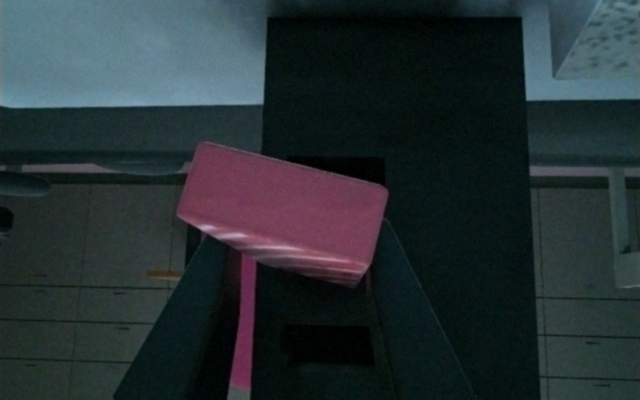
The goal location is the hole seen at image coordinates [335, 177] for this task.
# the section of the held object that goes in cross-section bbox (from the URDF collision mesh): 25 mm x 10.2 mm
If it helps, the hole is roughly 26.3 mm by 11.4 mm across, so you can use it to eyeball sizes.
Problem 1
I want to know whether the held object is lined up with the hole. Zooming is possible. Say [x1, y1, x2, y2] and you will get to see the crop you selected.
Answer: [140, 60, 480, 400]
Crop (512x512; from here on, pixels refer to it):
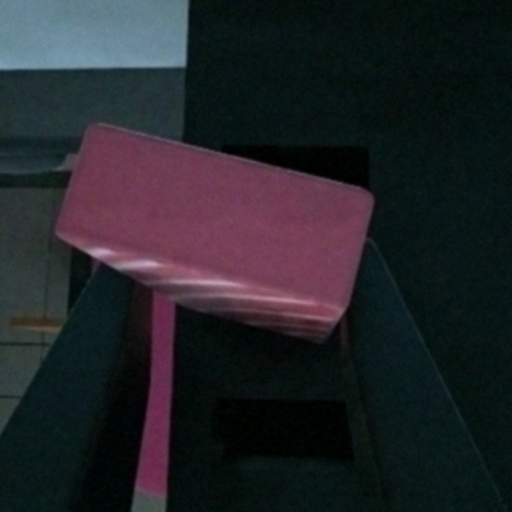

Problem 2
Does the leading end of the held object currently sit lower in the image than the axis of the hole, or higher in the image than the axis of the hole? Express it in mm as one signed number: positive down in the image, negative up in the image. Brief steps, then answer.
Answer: Leading end at [261, 296], hole at [294, 176]
Gap along the axis ≈ 2.0 mm
Pushed straight in, it lands at [261, 297]
Its miss has a component of 120.6 px down in the image
Scale that way ≈ 5.68 px/mm
Offset = 120.6 / 5.68 = 21.2 mm
So: 21.2

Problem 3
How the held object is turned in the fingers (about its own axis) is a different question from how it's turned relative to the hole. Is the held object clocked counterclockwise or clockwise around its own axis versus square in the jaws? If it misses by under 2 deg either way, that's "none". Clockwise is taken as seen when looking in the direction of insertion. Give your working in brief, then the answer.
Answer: Across its leading end, its midline runs from [190, 278] to [332, 315]
Square in the fingers, that would run from [187, 297] to [335, 295]
So it's rolled about 16° clockwise
So: clockwise

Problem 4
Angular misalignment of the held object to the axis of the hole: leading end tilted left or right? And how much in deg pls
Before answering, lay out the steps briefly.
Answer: Leading end at [261, 296]
50 mm back along its center line: [237, 255]
If it were straight, that would be at [235, 256]
The difference has a component of 1.5 px right
At about 9.01 px/mm, that's 1.5 / 9.01 = 0.2 mm
Its tail end leans asin(0.2 / 50) = 0° that way
So: 0 deg

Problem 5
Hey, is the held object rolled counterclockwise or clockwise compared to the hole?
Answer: clockwise

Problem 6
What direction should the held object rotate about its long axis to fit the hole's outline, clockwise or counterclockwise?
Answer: counterclockwise

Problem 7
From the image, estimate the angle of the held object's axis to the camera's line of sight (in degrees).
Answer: 6 deg

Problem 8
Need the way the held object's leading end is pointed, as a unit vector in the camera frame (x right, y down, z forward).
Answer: [0.04, 0.19, 0.98]
